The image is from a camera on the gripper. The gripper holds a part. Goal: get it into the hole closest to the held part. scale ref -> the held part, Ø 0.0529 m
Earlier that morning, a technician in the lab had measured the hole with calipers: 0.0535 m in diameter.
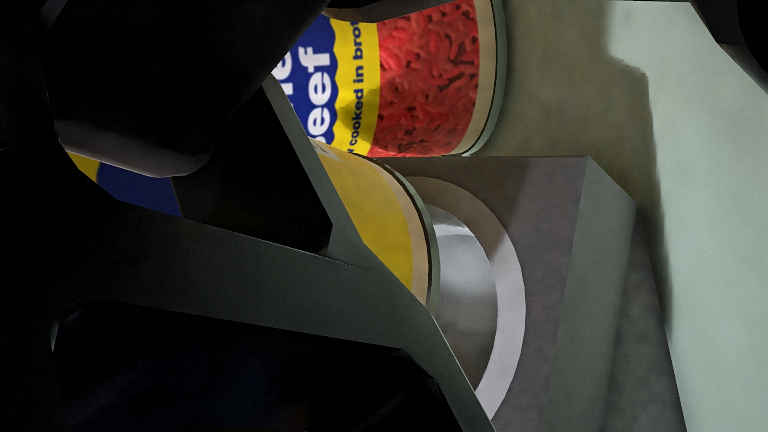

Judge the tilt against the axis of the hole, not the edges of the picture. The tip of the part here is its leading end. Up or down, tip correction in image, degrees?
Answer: Down 7°
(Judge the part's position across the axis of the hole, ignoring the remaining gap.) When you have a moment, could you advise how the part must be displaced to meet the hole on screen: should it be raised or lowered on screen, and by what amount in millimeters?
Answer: Lowered, 3 mm
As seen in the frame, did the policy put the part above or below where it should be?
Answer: Above
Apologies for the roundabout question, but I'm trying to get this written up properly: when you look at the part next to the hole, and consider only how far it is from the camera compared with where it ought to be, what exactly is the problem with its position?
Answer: It's too far from the camera
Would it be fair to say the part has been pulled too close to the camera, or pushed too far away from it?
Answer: pushed
